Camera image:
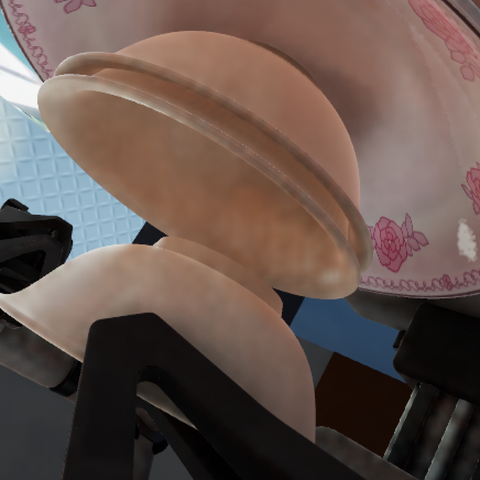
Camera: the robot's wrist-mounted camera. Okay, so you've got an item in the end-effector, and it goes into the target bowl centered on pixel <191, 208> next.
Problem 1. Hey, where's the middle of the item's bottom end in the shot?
(219, 275)

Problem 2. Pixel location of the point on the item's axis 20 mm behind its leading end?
(191, 325)

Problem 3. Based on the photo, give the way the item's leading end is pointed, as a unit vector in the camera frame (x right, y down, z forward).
[0.48, -0.84, 0.26]

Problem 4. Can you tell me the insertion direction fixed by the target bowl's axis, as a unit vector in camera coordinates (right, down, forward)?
[0.50, -0.85, 0.18]

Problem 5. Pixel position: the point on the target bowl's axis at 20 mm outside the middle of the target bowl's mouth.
(160, 259)

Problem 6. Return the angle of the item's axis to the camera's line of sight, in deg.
76

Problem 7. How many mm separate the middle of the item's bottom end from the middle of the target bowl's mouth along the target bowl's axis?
12.9 mm

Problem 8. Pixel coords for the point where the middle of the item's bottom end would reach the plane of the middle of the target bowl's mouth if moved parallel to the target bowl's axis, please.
(237, 244)

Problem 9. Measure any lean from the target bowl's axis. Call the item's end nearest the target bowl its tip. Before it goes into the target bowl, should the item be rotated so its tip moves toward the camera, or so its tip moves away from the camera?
It should be rotated so its tip moves toward the camera.

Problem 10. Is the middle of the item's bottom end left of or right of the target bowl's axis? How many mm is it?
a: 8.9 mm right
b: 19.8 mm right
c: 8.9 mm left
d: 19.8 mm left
b

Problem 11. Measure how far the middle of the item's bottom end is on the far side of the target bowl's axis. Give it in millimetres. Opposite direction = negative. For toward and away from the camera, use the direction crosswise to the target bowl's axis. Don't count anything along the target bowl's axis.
9.4

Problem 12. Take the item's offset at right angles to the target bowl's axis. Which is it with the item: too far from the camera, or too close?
Too far from the camera, 9.4 mm.
